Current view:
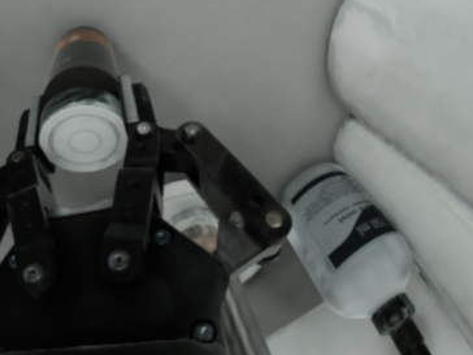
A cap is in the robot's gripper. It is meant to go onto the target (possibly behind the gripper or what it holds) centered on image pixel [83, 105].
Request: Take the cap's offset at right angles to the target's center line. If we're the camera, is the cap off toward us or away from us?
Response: away from us

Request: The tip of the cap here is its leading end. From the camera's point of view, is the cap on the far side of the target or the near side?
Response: The far side

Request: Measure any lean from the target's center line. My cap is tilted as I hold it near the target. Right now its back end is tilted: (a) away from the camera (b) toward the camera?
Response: a

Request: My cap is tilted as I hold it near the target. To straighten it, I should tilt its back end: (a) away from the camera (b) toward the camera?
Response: b

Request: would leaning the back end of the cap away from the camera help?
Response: no
